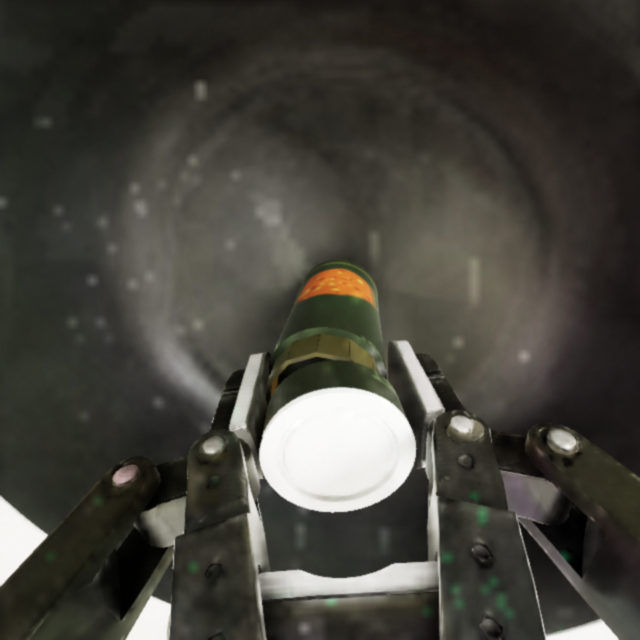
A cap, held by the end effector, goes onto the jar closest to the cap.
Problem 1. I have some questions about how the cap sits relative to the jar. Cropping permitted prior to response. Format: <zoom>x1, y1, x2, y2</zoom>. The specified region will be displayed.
<zoom>230, 270, 470, 510</zoom>
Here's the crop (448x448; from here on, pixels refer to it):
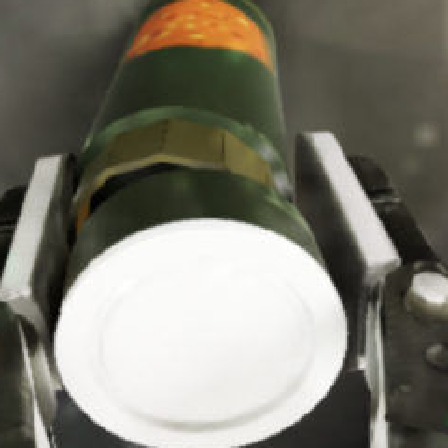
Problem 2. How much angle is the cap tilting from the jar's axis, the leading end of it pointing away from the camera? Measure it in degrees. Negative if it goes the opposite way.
6
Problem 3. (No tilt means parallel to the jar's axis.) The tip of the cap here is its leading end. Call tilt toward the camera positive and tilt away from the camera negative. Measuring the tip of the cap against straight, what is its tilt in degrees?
-6°
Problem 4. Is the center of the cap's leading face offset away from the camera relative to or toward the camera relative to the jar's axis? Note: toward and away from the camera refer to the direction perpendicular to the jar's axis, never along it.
away
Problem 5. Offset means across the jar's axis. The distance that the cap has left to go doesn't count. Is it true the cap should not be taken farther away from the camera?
Yes
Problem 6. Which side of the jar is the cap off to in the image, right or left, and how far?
Right, 3.8 mm
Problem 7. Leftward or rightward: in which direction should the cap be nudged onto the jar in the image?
Leftward
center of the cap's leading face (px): (194, 280)
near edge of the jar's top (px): (185, 155)
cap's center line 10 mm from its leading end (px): (199, 325)
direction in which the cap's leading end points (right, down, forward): [-0.03, -0.37, 0.93]
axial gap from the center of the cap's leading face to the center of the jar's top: 0.0043 m
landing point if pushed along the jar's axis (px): (196, 261)
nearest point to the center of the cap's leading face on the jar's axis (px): (171, 267)
